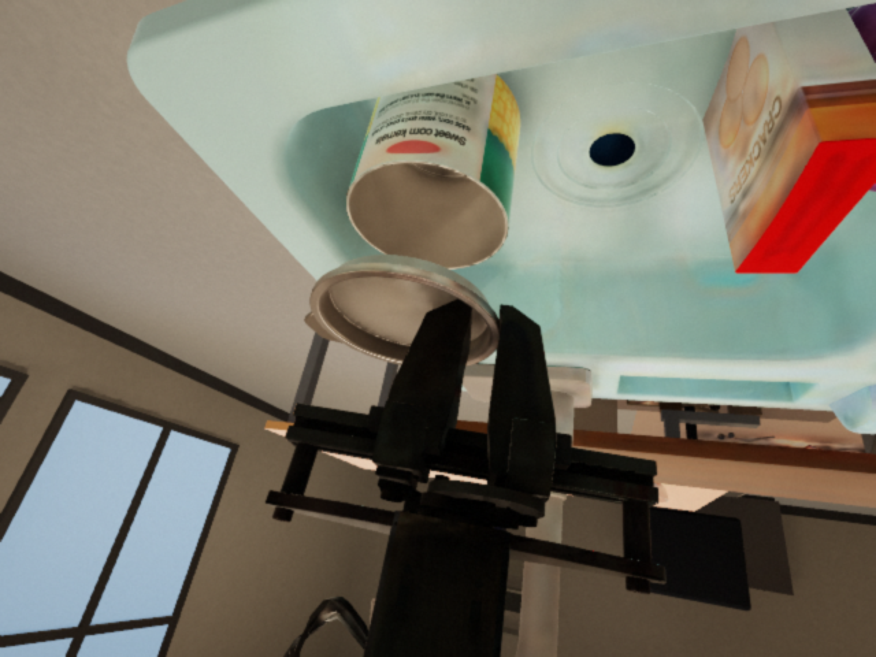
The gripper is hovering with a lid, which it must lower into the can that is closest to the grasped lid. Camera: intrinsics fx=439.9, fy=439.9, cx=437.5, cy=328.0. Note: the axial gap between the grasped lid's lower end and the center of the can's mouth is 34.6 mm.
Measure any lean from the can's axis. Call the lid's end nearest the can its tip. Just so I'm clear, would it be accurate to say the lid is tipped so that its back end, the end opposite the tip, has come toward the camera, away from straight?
Yes

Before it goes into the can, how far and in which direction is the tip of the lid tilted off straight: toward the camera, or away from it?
3° away from the camera

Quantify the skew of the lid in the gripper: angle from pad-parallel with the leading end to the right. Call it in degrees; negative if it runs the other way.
0

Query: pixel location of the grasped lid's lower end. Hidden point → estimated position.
x=409, y=305

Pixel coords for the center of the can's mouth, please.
x=426, y=224

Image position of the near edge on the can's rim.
x=438, y=166

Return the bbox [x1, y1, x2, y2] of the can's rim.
[349, 163, 504, 268]

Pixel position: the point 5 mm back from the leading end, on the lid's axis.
x=406, y=318

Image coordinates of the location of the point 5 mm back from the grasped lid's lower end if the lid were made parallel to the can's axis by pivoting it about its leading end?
x=407, y=319

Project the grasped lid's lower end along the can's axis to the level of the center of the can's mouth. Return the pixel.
x=427, y=223

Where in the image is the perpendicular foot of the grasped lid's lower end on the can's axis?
x=408, y=305
